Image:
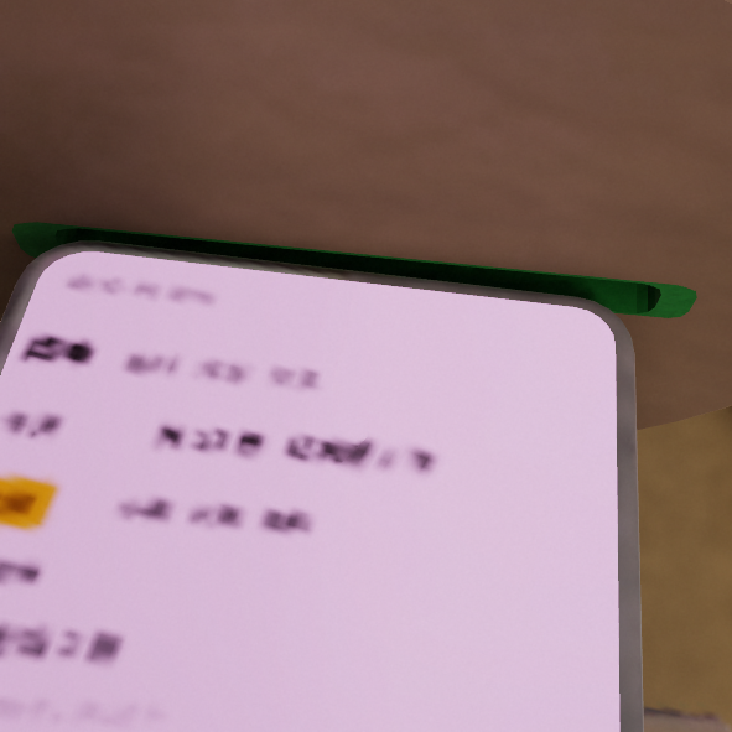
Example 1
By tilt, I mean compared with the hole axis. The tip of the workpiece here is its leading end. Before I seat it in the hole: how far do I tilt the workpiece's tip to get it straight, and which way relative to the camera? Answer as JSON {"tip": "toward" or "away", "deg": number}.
{"tip": "toward", "deg": 13}

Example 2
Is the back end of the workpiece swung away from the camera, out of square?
No

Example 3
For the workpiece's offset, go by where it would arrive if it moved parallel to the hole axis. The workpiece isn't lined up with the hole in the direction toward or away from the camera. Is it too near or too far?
Too near

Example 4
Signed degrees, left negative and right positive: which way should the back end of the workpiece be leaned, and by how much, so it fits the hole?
+2°

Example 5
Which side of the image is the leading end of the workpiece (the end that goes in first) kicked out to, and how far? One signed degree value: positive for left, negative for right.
-2°

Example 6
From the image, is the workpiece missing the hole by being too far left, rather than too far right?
Yes

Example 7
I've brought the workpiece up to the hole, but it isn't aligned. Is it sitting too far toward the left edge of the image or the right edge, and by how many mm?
The left edge, 3 mm

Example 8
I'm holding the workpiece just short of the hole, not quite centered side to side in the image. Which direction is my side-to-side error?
Leftward.
